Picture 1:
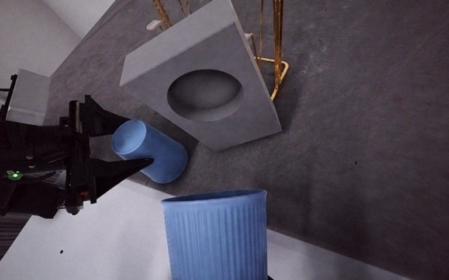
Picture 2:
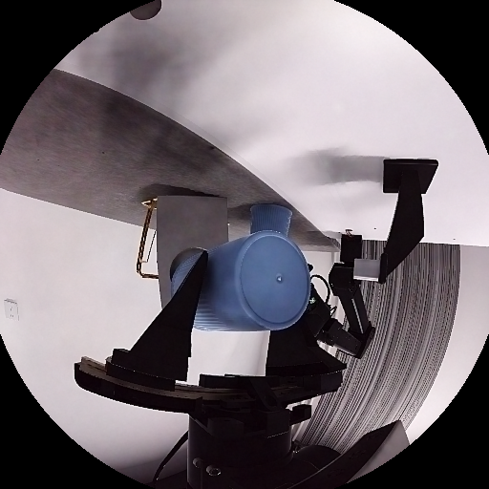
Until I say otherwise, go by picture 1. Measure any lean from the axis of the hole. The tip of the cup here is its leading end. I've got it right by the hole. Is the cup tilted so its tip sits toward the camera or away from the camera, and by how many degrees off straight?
Tip toward the camera, 16°
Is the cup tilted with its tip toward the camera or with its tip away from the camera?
It's tilted 16° with its tip toward the camera.
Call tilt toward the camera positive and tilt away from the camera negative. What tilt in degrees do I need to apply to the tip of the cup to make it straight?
-16°
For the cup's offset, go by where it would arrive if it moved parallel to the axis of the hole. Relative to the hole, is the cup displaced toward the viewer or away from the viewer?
Toward the viewer
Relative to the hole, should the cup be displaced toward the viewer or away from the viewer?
Away from the viewer
